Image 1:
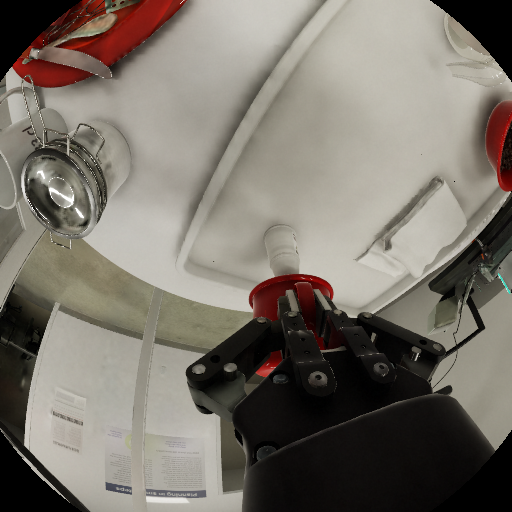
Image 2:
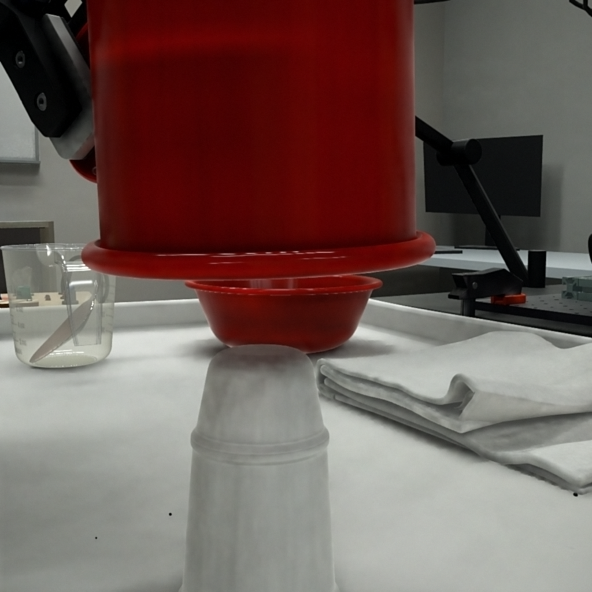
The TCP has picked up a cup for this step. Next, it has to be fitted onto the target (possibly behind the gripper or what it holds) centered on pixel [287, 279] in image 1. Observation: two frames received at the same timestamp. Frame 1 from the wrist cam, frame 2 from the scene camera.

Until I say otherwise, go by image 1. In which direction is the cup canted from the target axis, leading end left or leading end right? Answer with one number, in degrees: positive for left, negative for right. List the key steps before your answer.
Leading end at [291, 297]
10 mm back along its center line: [291, 305]
If it were straight, that would be at [292, 305]
The difference has a component of 0.6 px left
At about 0.95 px/mm, that's 0.6 / 0.95 = 0.6 mm
Its back end leans asin(0.6 / 10) = 3° that way, so its leading end points right
So: -3
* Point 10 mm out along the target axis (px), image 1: [289, 286]
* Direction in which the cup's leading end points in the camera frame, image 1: [0.01, -0.75, 0.66]
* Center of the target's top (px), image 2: [260, 349]
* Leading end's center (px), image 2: [260, 258]
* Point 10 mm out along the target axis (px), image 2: [260, 313]
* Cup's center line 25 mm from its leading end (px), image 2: [257, 163]
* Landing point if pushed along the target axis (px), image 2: [260, 349]
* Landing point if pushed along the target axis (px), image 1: [288, 279]
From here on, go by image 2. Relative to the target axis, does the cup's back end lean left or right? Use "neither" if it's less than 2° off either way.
neither
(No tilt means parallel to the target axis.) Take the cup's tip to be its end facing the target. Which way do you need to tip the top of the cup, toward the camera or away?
away
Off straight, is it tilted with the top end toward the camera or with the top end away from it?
Top toward
